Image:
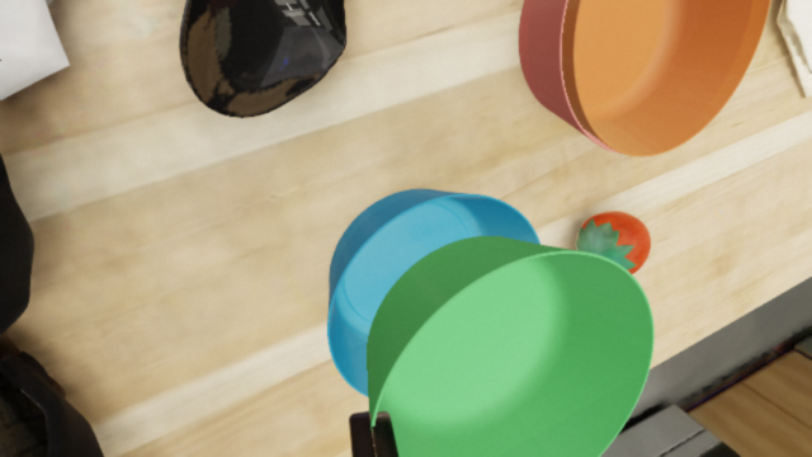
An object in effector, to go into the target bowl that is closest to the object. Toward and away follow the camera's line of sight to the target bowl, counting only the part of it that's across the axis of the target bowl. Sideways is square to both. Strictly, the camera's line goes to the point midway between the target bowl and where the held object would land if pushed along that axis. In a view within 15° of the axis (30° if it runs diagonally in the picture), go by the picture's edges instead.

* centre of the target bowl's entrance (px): (445, 308)
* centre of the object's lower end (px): (466, 332)
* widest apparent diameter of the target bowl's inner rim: 237 px
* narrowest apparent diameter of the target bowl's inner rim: 176 px
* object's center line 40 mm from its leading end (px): (515, 389)
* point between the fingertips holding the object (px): (370, 431)
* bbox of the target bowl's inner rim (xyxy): [331, 197, 541, 402]
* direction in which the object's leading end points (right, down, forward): [-0.35, -0.33, 0.88]
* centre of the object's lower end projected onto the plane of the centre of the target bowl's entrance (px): (446, 309)
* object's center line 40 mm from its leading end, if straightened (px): (517, 392)
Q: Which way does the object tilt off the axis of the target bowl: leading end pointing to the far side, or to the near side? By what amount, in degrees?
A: far side, 3 degrees
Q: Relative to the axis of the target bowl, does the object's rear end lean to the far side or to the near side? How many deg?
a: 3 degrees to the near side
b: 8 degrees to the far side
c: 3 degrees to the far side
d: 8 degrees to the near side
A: a
